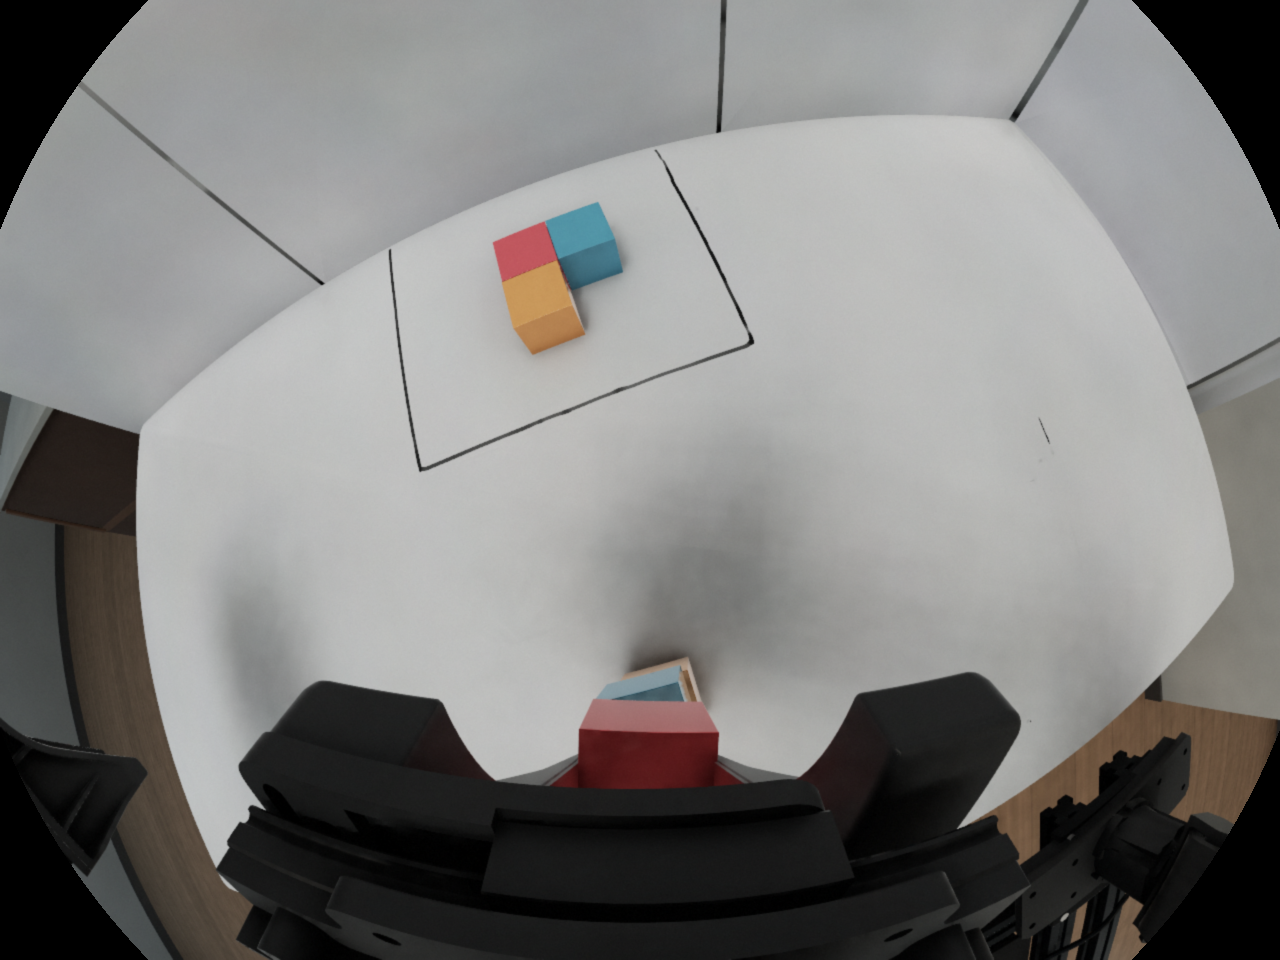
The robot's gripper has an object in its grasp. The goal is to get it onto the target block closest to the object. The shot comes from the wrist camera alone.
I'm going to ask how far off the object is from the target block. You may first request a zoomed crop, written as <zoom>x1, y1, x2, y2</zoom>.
<zoom>520, 590, 790, 860</zoom>
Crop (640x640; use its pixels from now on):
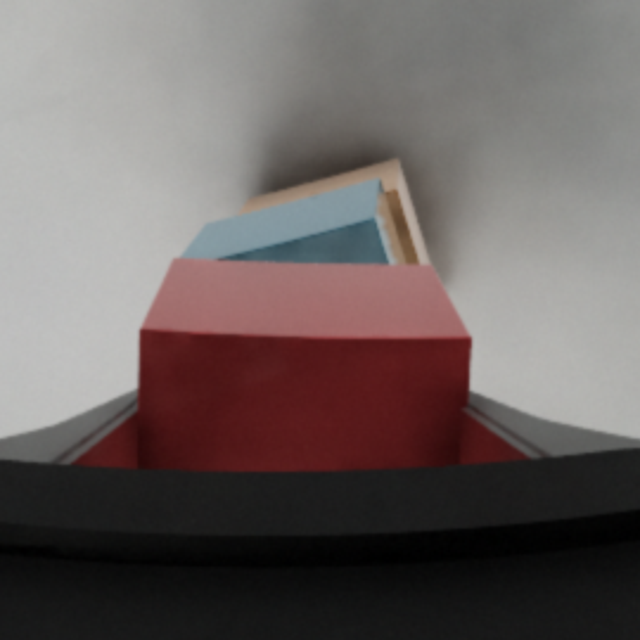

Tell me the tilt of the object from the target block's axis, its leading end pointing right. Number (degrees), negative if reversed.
-5

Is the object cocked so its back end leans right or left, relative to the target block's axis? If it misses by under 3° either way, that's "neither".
right

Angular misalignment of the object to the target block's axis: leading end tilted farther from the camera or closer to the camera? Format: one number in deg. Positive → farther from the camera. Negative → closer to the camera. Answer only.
3

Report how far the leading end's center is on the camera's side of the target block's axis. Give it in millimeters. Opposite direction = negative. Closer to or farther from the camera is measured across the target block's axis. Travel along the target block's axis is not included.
6.0

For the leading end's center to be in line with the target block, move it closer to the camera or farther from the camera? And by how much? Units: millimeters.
farther, 6.0 mm

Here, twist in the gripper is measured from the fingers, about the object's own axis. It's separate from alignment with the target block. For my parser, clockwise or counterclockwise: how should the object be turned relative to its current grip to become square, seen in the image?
counterclockwise

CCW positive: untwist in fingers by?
+2°

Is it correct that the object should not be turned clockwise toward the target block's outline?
Yes

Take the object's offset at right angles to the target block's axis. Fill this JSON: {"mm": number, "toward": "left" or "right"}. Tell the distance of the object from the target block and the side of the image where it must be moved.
{"mm": 1.4, "toward": "left"}

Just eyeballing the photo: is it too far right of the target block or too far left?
It's too far right.
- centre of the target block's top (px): (300, 342)
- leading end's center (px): (298, 381)
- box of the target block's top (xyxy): [166, 216, 434, 455]
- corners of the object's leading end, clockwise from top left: (172, 256), (432, 263), (419, 492), (168, 485)
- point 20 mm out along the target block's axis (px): (289, 379)
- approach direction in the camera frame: [0.11, 0.19, 0.98]
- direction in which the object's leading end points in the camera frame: [0.01, 0.23, 0.97]
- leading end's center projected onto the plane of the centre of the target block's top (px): (316, 315)
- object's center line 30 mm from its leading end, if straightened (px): (276, 460)
